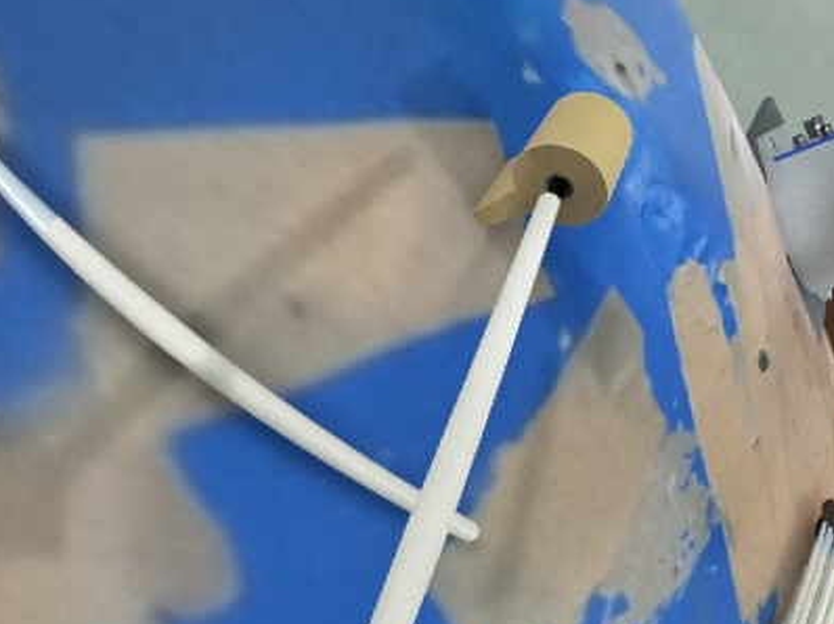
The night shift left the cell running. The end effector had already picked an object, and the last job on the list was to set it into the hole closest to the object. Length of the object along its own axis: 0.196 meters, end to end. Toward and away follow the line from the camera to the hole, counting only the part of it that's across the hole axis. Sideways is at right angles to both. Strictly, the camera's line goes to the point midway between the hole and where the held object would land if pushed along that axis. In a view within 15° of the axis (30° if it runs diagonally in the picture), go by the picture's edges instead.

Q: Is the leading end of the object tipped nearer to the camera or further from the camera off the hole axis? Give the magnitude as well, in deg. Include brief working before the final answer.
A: If it were straight, the object would be seen about 42° from end-on
It's seen about 35° from end-on
Its tail end leans 42 - 35 = 7° nearer to the camera, so its leading end points further from the camera
So: further, 7°
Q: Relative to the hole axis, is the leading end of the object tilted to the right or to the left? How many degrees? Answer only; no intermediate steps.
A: left, 5°
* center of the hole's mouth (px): (559, 187)
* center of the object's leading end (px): (549, 200)
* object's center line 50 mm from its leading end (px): (506, 317)
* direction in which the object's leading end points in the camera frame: [0.23, -0.59, 0.78]
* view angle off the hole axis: 40°
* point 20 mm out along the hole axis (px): (538, 226)
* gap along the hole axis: 9.6 mm
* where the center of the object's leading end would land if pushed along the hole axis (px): (559, 181)
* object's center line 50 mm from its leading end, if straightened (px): (483, 323)
